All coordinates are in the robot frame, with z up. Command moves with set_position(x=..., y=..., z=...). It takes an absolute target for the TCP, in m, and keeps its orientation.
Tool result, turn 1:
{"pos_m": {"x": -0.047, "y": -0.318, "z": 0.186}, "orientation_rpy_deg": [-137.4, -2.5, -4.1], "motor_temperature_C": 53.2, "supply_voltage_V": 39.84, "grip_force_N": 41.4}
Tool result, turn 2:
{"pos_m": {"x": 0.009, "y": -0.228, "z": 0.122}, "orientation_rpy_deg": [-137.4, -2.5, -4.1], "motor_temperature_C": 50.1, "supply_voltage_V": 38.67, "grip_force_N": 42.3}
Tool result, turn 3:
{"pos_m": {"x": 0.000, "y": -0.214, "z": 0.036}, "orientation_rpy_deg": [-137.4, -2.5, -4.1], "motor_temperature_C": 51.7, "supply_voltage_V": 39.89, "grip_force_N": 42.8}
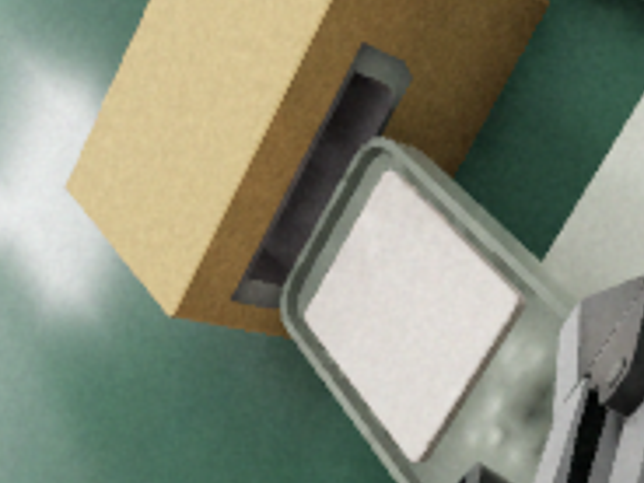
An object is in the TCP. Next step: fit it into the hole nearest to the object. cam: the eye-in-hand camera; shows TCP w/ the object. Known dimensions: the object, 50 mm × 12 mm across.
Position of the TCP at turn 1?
{"x": -0.047, "y": -0.318, "z": 0.186}
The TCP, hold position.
set_position(x=0.000, y=-0.214, z=0.036)
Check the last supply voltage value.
39.89 V
